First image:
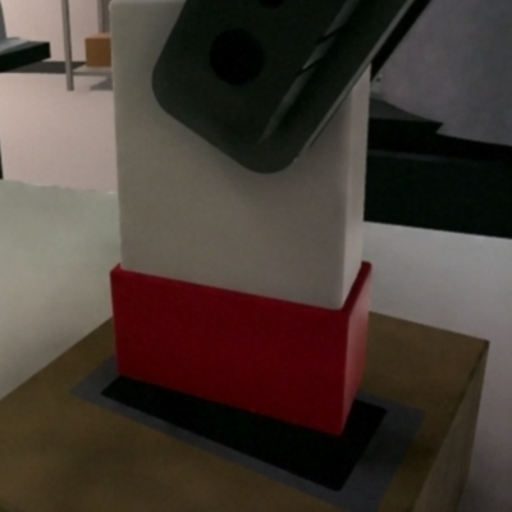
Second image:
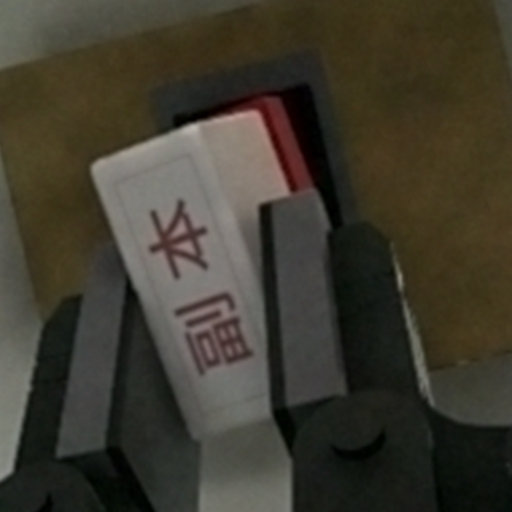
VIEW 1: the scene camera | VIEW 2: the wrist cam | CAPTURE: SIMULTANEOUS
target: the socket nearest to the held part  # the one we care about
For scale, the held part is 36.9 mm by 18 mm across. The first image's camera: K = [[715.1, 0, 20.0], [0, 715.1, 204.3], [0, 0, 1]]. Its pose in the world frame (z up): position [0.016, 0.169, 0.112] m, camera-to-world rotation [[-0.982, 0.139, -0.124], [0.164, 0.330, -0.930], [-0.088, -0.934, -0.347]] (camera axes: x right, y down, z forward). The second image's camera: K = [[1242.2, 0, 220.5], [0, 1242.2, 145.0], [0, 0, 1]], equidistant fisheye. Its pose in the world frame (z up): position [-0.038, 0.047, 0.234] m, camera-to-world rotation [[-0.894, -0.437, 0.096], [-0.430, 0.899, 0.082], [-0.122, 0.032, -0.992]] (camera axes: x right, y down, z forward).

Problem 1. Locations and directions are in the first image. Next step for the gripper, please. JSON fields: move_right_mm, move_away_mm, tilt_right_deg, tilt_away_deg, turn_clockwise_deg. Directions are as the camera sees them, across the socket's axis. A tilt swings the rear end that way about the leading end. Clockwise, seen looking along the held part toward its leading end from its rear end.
{"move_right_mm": 0.1, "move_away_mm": -0.2, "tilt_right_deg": 1, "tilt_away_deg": 2, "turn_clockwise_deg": 7}
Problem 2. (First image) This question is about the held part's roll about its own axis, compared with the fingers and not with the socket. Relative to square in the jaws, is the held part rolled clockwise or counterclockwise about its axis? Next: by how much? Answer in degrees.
5° counterclockwise
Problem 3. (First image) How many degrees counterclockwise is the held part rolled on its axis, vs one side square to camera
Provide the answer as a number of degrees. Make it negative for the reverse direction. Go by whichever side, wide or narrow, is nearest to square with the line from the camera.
-18
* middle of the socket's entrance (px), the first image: (237, 401)
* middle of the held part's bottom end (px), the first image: (236, 373)
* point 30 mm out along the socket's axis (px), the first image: (240, 242)
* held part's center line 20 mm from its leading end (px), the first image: (236, 269)
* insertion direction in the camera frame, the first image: [0.09, 0.93, 0.35]
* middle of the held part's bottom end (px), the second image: (267, 225)
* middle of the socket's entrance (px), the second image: (270, 223)
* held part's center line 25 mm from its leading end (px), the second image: (245, 244)
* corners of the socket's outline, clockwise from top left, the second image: (171, 114), (309, 80), (369, 332), (231, 363)
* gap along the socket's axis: 5.5 mm
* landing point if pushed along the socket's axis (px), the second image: (270, 222)
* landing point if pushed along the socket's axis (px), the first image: (236, 400)
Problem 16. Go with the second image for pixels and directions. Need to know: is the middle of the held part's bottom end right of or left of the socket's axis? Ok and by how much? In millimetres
0.1 mm right
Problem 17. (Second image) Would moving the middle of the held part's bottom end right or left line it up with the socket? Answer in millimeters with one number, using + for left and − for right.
+0.1
